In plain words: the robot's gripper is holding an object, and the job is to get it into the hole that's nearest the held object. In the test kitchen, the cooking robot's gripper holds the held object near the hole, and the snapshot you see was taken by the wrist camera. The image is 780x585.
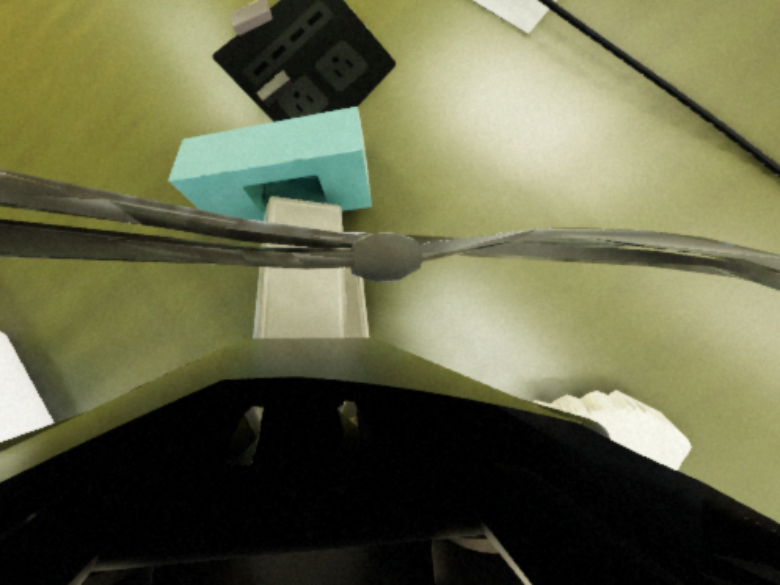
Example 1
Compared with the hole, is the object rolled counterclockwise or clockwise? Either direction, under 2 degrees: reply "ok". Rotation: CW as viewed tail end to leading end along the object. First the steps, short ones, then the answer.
Across its leading end, its midline runs from (266, 205) to (334, 214)
Matched to the hole, that would run from (269, 214) to (335, 206)
So it's rolled about 30° clockwise
Final answer: Clockwise

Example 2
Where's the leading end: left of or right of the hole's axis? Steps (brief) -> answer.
Leading end at (301, 210), hole at (286, 195)
Gap along the axis ≈ 6.9 mm
Pushed straight in, it lands at (302, 201)
Its miss has a component of 15.7 px right
Scale that way ≈ 1.53 px/mm
Offset = 15.7 / 1.53 = 10.3 mm
Final answer: Right

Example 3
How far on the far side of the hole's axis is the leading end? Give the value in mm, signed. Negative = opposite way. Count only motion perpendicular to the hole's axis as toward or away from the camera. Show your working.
Leading end at (301, 210), hole at (286, 195)
Gap along the axis ≈ 6.9 mm
Pushed straight in, it lands at (302, 201)
Its miss has a component of 5.7 px away from the camera
Scale that way ≈ 0.89 px/mm
Offset = 5.7 / 0.89 = 6.4 mm
Final answer: 6.4

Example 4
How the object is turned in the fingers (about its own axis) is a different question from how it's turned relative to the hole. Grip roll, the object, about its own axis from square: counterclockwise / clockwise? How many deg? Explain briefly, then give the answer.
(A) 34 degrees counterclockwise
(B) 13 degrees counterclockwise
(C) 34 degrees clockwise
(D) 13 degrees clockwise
Across its leading end, its midline runs from (266, 205) to (334, 214)
Square in the fingers, that would run from (266, 209) to (336, 210)
So it's rolled about 13° clockwise
Final answer: D

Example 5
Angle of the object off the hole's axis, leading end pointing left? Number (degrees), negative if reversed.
1

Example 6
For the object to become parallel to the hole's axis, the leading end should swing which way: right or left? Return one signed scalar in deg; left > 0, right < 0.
-1

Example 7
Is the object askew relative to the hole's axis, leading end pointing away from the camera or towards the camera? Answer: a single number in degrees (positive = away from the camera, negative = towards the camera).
-6

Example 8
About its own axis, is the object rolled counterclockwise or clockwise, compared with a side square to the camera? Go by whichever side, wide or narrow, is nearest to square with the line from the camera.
Clockwise

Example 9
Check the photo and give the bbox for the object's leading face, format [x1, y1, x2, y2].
[264, 195, 341, 222]

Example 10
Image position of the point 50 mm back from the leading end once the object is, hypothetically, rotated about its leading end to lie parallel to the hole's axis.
(299, 284)
